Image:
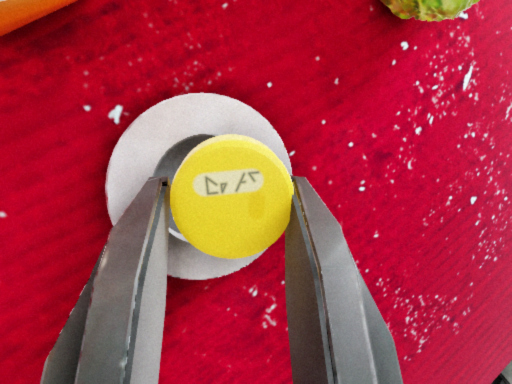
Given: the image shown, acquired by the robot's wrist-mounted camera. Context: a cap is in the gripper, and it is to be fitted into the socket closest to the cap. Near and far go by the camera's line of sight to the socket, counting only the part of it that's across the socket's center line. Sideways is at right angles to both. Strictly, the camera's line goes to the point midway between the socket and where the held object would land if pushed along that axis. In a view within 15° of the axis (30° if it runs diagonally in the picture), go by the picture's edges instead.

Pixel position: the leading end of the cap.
(232, 190)
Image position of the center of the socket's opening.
(209, 190)
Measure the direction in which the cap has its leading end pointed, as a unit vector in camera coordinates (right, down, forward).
[-0.10, -0.26, 0.96]
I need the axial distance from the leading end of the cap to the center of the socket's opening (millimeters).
5 mm
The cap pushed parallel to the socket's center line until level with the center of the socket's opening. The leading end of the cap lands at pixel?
(227, 188)
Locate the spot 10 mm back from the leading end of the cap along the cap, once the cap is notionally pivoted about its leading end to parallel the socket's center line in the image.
(243, 196)
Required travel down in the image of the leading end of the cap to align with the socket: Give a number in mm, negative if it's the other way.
3
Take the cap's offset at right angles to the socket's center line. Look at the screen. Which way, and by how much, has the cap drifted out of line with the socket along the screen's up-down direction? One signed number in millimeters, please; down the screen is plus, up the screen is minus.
-3 mm
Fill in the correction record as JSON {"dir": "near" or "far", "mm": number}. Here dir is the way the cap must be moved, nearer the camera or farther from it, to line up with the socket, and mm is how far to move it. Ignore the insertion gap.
{"dir": "near", "mm": 4}
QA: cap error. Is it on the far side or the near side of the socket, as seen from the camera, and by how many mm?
Far side, 4 mm
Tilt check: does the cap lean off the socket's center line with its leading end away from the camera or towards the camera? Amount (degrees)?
Away, 10 degrees
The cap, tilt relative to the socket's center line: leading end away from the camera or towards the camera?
Away
